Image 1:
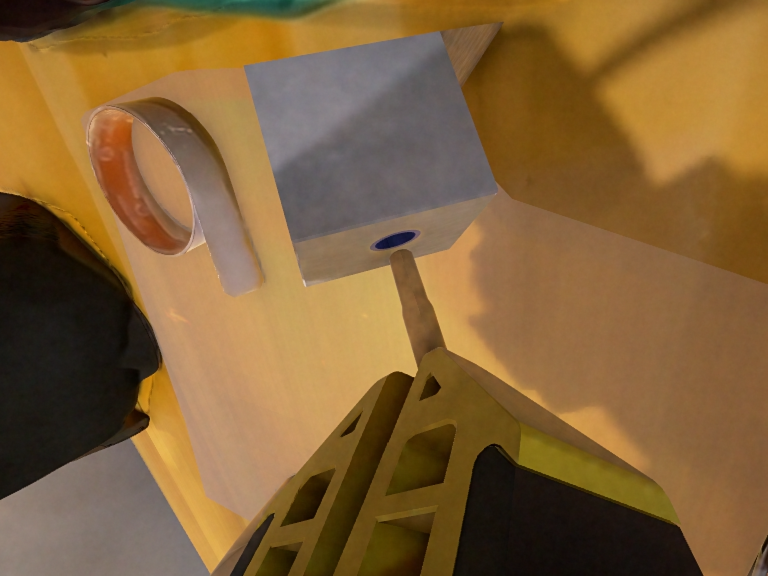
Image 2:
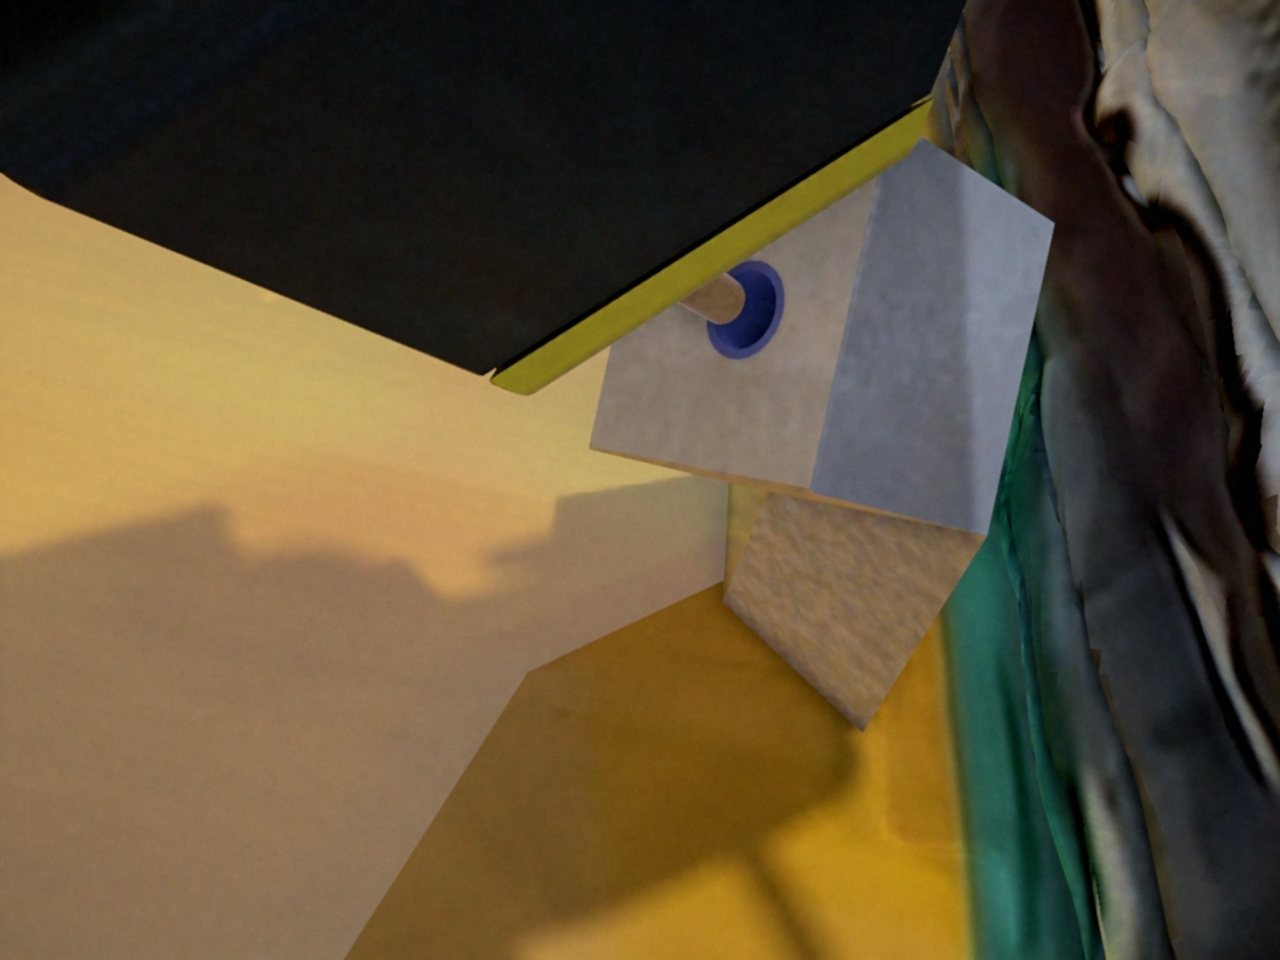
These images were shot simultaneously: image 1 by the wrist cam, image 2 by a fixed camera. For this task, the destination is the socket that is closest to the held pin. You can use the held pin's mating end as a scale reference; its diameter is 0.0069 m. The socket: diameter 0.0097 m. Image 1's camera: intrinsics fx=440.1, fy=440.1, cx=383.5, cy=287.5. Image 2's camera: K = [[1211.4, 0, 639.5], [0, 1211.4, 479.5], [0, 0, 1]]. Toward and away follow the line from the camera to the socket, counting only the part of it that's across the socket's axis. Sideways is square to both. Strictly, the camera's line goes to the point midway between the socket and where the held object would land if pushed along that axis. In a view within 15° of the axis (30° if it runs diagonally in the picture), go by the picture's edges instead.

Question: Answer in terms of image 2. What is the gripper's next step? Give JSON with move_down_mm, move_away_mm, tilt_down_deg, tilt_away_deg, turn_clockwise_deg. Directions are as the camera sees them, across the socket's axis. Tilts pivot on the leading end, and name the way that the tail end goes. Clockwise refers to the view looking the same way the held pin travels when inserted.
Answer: {"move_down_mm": 0.0, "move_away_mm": 0.1, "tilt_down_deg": 6, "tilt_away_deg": 12, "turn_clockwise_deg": 0}

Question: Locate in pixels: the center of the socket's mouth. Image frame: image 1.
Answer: (395, 240)

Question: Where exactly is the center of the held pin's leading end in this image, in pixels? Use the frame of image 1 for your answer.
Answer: (399, 254)

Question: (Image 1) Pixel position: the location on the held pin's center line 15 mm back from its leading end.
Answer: (418, 313)

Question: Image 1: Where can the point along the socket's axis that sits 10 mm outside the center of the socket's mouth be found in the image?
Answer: (408, 281)

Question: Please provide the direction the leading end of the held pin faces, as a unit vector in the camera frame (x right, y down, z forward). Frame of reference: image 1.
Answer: [-0.25, -0.88, 0.39]

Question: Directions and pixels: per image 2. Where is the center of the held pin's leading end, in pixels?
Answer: (726, 303)

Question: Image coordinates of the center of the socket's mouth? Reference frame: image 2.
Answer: (744, 309)

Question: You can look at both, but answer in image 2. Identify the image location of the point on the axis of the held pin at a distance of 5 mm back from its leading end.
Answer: (706, 290)

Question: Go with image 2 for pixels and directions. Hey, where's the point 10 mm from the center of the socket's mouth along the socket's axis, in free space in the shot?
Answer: (688, 287)

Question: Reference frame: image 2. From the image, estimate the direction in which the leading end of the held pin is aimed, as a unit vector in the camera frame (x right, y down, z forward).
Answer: [0.52, 0.17, 0.84]

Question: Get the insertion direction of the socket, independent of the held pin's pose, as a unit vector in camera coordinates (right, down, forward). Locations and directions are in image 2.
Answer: [0.70, 0.16, 0.70]

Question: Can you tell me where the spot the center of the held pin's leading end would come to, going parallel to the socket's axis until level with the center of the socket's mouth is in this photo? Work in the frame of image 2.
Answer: (744, 310)

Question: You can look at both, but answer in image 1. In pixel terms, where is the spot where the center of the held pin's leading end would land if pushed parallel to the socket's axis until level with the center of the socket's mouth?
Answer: (395, 240)
